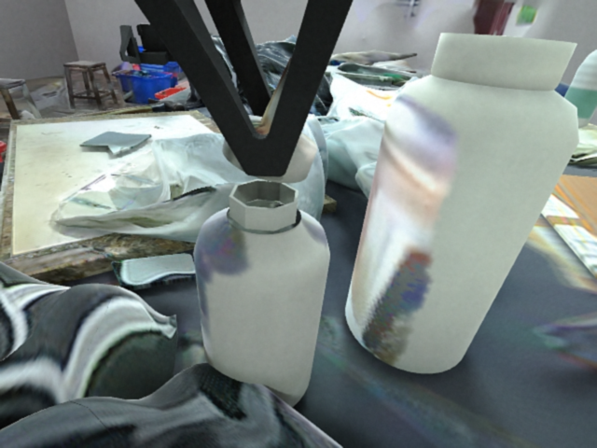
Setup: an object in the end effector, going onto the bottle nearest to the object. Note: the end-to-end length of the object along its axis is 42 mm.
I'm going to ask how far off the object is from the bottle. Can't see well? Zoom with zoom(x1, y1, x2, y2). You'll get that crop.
zoom(200, 100, 330, 230)
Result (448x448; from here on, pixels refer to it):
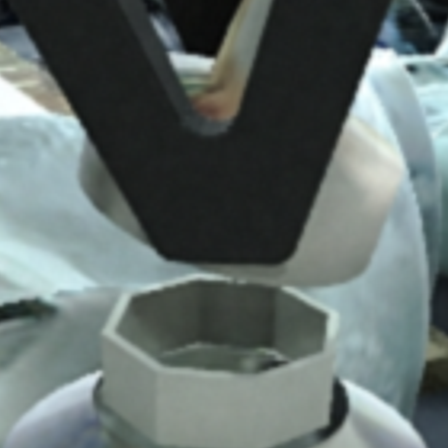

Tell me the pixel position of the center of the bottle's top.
[224, 322]

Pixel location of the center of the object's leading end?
[227, 215]

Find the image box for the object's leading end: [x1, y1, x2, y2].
[77, 147, 368, 294]

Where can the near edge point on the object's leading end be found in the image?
[224, 282]

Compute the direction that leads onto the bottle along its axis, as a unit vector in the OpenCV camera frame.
[-0.07, 0.85, 0.52]

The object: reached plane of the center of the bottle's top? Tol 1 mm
No

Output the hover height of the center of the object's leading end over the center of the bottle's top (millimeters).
14.3 mm

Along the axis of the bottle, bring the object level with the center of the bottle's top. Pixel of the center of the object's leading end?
[225, 320]

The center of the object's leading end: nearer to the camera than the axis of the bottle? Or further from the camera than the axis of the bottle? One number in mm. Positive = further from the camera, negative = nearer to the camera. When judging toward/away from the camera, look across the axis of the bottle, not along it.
+0.5

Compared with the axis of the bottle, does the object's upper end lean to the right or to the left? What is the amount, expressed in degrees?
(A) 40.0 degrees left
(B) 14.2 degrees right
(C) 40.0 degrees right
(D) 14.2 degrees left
B

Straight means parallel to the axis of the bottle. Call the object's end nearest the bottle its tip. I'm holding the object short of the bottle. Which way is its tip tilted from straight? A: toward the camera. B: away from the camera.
B

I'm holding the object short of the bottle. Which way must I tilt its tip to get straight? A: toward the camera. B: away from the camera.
A
